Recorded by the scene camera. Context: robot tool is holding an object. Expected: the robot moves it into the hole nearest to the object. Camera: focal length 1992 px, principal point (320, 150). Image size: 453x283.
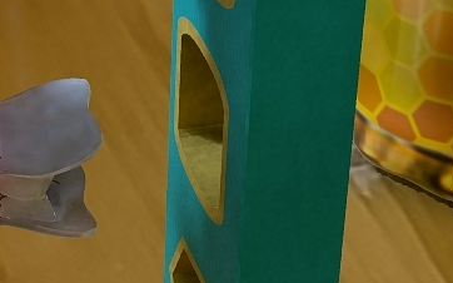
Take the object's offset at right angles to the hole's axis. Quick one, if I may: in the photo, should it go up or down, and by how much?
Up, 5 mm
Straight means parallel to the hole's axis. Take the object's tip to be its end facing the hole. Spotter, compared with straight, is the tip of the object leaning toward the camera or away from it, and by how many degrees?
Toward the camera, 3°
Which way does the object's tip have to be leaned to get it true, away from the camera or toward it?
Away
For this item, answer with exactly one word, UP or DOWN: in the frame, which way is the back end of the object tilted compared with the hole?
UP
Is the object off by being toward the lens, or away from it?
Away from the lens, 3 mm.
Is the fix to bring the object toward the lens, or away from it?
Toward the lens, 3 mm.
